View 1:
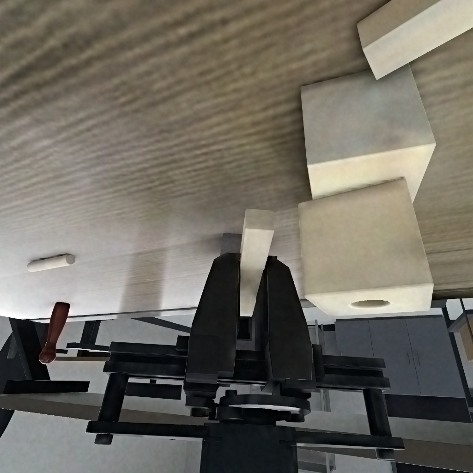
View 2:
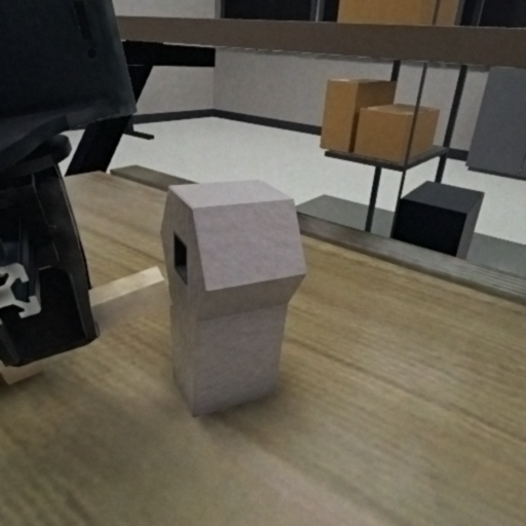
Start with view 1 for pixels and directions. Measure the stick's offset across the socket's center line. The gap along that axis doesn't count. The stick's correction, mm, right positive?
-2 mm
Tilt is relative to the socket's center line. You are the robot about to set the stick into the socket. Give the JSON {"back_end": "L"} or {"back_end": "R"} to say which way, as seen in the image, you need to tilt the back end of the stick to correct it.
{"back_end": "L"}
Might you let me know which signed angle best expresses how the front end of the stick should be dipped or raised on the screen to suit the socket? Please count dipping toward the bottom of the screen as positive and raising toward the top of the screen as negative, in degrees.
-14°
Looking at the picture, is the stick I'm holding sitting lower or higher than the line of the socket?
higher
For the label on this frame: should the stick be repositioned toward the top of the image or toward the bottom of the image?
Bottom
